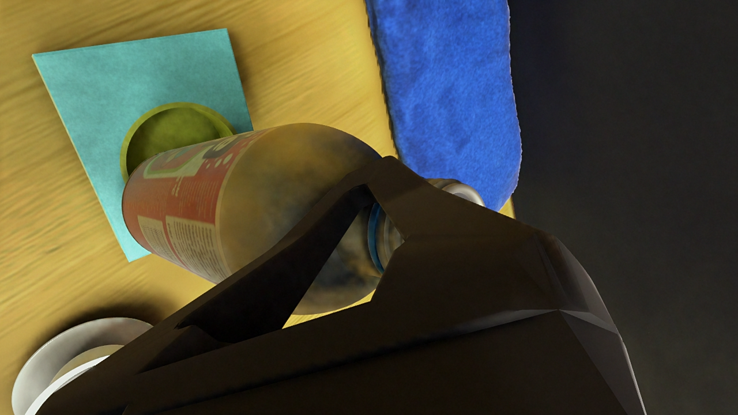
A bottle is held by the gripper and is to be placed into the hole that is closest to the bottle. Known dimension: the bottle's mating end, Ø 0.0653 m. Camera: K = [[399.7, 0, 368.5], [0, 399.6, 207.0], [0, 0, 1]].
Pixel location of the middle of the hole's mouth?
(188,162)
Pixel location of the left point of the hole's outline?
(127,170)
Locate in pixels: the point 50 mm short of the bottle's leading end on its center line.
(217,208)
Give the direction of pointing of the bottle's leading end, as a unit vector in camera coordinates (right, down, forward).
[-0.67, -0.04, 0.74]
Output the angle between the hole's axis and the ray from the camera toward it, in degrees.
18 deg
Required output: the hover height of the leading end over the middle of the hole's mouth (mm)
25.3 mm
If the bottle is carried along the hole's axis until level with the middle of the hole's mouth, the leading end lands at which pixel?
(172,194)
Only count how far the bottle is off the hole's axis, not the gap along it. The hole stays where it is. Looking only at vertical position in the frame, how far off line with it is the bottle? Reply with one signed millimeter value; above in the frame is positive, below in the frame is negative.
-19.5 mm
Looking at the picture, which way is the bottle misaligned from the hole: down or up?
Down
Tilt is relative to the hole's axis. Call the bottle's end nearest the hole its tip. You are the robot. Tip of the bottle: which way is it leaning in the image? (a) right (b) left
b
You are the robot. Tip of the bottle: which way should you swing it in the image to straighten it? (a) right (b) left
a
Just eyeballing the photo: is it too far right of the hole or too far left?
It's too far left.
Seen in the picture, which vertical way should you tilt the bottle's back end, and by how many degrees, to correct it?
Down, 11°
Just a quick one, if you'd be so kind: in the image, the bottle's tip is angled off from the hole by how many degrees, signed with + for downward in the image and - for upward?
+11°
